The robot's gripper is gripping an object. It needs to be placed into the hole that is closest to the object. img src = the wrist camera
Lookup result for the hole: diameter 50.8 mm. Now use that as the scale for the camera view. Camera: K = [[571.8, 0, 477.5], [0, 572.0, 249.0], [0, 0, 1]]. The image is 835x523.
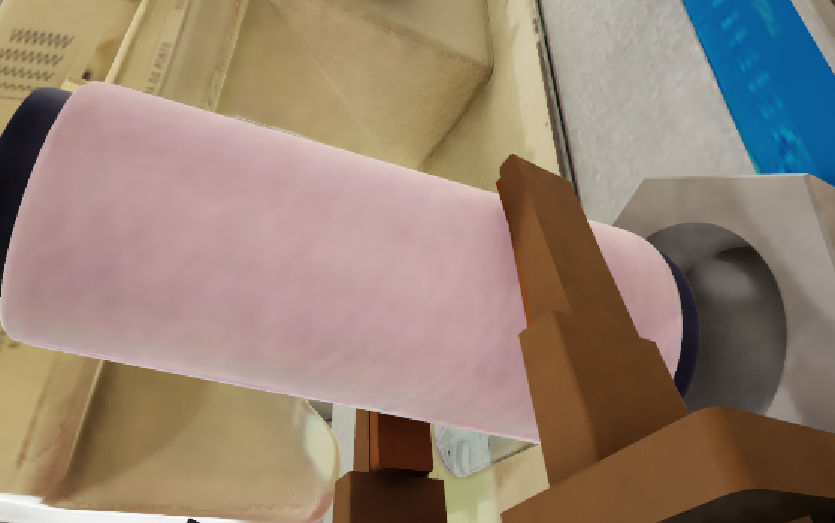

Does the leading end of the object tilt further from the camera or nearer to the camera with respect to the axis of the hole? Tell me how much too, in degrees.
0°
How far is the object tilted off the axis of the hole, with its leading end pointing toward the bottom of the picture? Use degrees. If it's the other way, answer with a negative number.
1
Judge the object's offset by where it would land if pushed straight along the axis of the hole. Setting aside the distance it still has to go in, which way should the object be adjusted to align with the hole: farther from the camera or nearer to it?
Nearer
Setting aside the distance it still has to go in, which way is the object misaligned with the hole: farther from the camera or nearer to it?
Farther
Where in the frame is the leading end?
(616, 342)
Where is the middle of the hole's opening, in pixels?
(670, 338)
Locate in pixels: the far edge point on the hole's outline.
(592, 321)
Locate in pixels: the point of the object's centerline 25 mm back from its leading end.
(529, 321)
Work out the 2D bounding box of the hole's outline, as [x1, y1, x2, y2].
[589, 222, 786, 467]
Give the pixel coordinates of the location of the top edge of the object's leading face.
(637, 244)
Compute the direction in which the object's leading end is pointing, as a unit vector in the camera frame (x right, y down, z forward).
[0.85, 0.25, 0.47]
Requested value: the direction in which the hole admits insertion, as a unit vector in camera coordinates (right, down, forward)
[0.85, 0.24, 0.46]
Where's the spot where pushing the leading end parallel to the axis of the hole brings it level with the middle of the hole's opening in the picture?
(618, 342)
